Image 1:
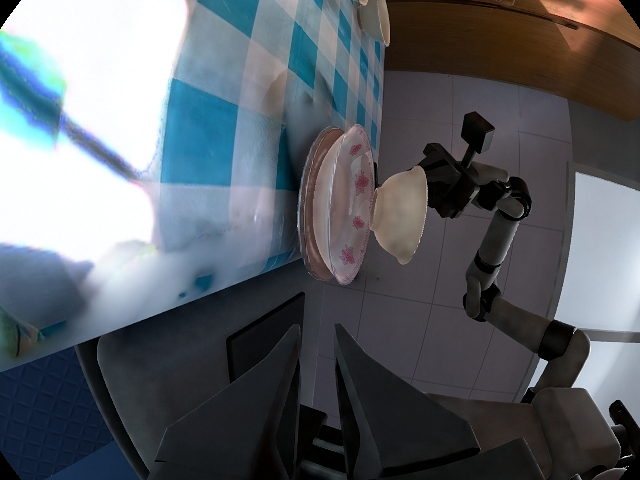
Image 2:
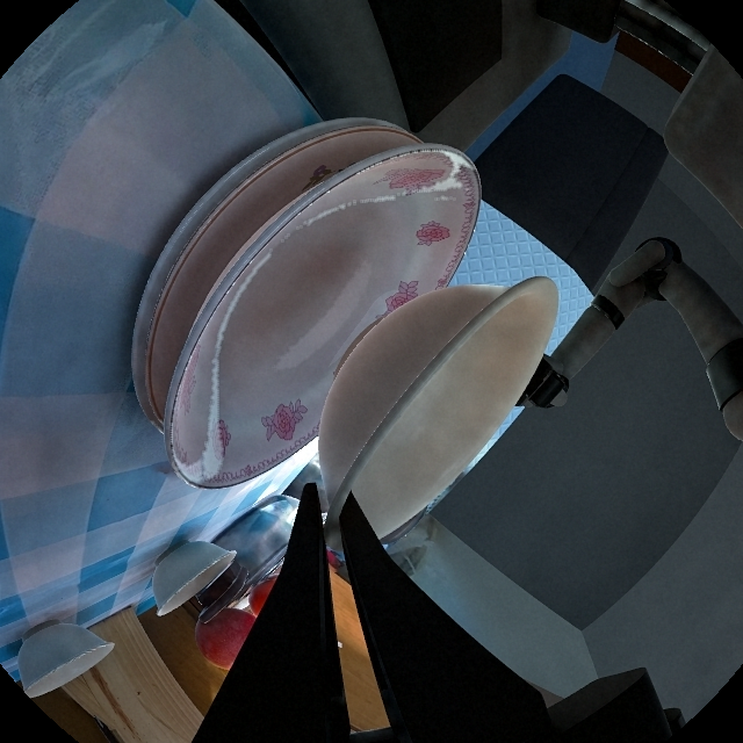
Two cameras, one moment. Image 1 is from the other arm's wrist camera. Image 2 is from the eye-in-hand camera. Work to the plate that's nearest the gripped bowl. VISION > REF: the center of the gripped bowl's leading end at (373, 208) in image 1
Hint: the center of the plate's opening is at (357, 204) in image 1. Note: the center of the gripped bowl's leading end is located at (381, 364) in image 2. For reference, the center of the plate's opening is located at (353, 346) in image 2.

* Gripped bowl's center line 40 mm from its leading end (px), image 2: (458, 428)
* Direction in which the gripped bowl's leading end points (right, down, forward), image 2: [-0.65, -0.56, 0.52]
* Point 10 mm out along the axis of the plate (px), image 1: (366, 205)
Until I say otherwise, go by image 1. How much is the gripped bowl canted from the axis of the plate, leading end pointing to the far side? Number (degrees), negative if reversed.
-19
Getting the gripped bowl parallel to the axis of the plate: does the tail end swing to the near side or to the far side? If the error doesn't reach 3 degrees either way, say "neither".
Near side
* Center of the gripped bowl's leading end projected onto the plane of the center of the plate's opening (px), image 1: (359, 207)
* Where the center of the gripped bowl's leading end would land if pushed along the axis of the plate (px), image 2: (351, 338)
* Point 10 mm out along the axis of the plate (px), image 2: (370, 361)
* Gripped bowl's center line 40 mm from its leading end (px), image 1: (407, 214)
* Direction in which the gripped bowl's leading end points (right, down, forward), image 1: [-0.99, -0.15, 0.05]
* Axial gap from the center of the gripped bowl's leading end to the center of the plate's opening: 16.6 mm
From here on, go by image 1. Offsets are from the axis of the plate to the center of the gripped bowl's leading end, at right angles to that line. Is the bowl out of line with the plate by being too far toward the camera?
No
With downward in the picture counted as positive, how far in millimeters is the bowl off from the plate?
+3.0 mm
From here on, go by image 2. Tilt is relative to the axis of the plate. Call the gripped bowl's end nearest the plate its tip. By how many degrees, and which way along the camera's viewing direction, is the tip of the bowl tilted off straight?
19° away from the camera
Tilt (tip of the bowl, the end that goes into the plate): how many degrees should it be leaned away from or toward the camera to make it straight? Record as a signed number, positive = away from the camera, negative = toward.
-19°
